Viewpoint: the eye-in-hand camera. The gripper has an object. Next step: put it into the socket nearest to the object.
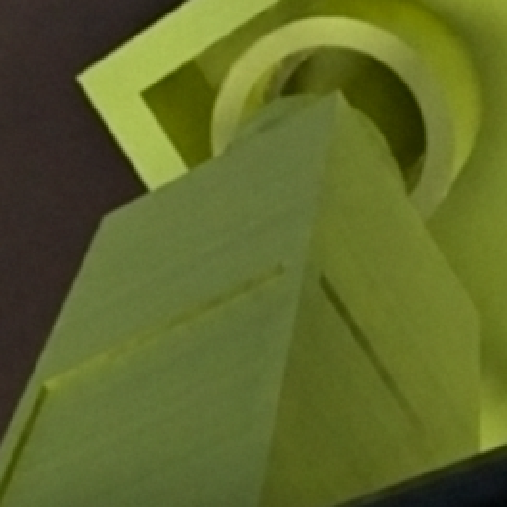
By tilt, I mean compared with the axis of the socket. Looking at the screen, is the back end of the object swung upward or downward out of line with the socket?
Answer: downward
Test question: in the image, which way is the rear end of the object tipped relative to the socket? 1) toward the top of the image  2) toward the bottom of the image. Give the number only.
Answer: 2
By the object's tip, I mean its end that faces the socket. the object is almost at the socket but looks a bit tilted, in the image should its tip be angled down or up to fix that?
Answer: its tip should be angled down.
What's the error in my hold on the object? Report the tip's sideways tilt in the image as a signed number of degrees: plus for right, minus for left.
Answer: -8.2°
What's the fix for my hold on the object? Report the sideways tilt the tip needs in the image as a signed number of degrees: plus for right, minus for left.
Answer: 8.2°
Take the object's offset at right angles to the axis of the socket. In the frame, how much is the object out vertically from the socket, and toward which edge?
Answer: 0.8 mm, toward the bottom edge
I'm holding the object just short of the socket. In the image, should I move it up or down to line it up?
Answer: up
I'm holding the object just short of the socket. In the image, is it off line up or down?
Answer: down
